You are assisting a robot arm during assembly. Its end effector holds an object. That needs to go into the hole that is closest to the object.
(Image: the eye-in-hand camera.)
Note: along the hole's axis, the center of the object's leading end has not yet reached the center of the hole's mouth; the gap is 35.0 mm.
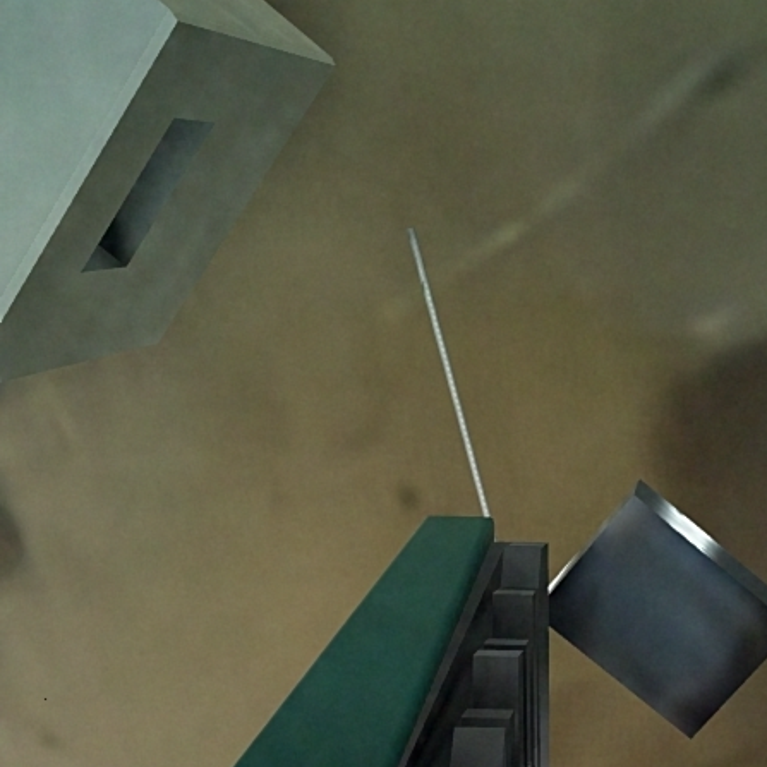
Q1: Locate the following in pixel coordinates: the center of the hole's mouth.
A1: x=148, y=196
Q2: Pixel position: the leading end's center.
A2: x=586, y=545
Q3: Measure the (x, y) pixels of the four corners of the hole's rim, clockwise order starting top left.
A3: x=174, y=117, x=215, y=122, x=126, y=266, x=80, y=272
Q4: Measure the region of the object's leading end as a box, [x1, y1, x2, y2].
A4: [533, 478, 639, 613]
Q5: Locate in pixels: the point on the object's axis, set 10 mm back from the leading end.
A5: x=707, y=643
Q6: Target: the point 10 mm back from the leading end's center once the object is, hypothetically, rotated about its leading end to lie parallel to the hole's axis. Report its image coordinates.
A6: x=708, y=642
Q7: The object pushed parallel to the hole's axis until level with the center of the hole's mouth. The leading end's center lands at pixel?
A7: x=124, y=176
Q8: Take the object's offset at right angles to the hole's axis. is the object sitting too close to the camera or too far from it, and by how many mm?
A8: too close to the camera, 5 mm
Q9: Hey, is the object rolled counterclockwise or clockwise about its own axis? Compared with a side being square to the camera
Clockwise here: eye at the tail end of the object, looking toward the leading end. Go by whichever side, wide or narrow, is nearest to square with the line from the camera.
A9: Counterclockwise
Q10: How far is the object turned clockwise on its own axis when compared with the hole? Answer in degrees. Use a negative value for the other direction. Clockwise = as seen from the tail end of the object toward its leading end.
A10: +1
